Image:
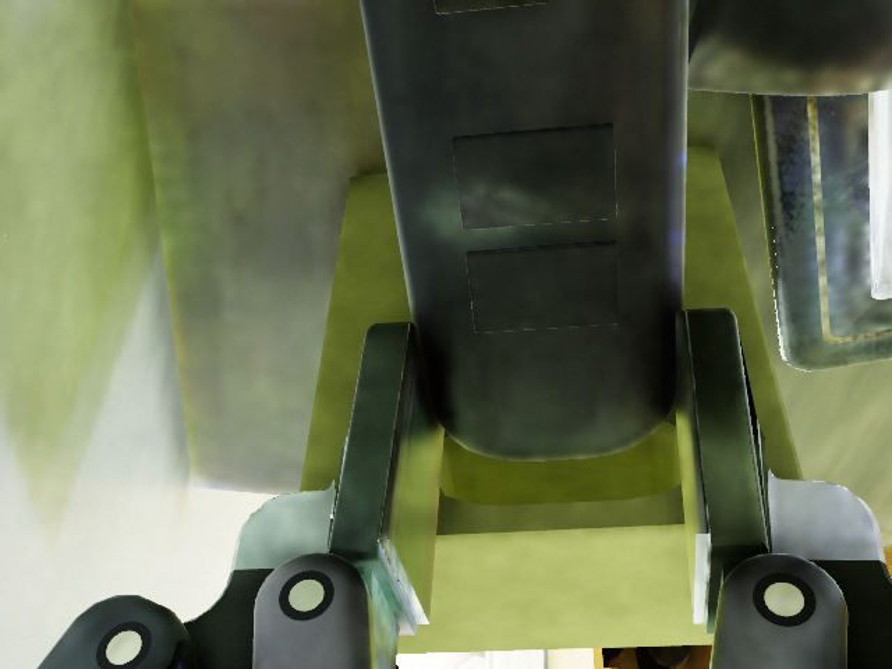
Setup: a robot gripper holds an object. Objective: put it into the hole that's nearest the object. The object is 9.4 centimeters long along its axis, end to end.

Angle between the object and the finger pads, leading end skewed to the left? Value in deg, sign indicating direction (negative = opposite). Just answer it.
1
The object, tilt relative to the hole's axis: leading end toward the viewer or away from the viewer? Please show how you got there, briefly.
Leading end at (556, 446)
50 mm back along its center line: (531, 131)
If it were straight, that would be at (533, 175)
The difference has a component of 51.1 px away from the viewer
At about 5.07 px/mm, that's 51.1 / 5.07 = 10.1 mm
Its rear end leans asin(10.1 / 50) = 12° that way, so its leading end points toward the viewer
So: Toward
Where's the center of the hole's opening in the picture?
(559, 460)
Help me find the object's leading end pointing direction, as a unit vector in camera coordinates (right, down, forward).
[0.12, 0.82, 0.56]
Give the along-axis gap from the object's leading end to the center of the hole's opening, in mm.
3.5 mm
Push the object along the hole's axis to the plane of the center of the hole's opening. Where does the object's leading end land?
(557, 461)
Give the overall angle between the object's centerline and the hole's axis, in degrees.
12 degrees
